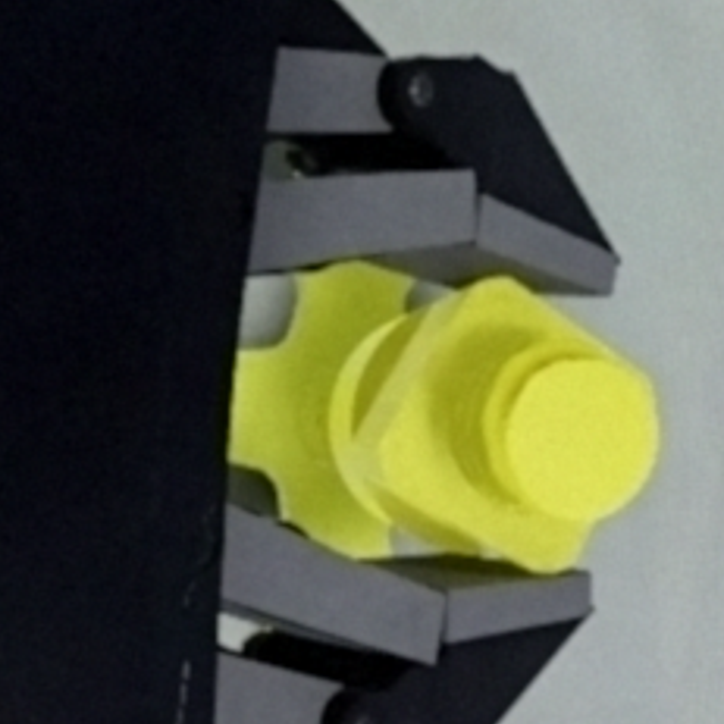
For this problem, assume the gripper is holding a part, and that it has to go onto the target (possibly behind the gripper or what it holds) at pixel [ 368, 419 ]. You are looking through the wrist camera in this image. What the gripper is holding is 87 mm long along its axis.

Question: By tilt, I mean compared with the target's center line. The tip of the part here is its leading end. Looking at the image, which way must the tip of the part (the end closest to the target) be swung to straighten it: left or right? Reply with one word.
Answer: left

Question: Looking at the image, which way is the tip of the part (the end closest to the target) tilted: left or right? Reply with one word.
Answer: right

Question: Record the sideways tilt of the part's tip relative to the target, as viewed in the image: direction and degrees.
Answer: Right, 3.5°

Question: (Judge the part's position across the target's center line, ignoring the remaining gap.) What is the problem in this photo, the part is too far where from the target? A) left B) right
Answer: B

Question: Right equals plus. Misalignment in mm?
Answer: 12.6 mm
